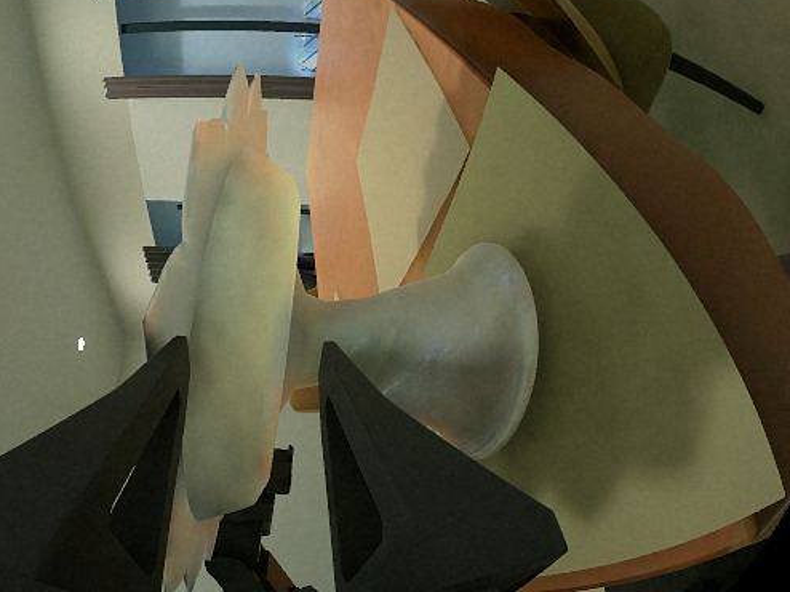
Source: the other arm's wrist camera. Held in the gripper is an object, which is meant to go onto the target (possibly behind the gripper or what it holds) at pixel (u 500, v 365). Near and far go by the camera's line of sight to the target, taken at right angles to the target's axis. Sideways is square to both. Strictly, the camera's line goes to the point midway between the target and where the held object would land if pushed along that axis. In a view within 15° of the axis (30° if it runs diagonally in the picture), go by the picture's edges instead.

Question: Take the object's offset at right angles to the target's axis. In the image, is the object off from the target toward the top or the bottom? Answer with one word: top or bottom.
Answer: top
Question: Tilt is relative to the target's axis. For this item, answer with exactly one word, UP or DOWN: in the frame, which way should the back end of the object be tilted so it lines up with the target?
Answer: DOWN
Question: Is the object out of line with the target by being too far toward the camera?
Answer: No
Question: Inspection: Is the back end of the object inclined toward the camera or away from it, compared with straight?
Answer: The back end is inclined 3° away from the camera.
